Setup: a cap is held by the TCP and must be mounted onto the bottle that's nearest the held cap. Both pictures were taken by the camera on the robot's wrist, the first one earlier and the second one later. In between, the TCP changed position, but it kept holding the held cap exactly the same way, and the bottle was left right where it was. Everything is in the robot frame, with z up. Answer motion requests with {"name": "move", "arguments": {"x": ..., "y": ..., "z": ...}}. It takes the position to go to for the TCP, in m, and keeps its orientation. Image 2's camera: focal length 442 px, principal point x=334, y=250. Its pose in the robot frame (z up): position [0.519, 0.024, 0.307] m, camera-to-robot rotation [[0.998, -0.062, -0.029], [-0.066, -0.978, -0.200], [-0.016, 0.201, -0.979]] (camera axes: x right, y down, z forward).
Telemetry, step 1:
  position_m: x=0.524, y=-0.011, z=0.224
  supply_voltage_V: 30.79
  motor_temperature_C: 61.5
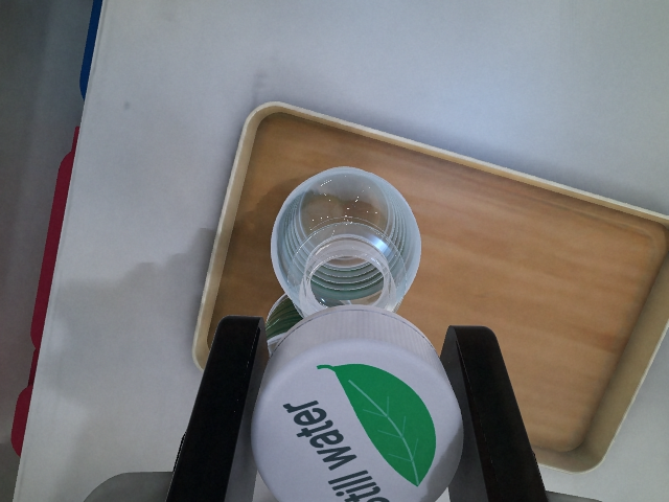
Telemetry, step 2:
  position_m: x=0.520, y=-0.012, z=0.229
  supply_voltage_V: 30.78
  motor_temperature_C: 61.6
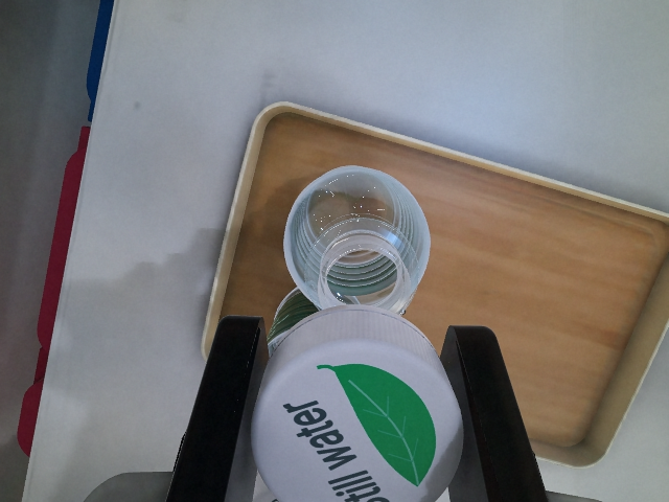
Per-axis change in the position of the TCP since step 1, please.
x=-0.004, y=-0.001, z=0.005

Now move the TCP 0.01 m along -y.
{"name": "move", "arguments": {"x": 0.520, "y": -0.022, "z": 0.229}}

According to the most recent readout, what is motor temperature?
61.6 C
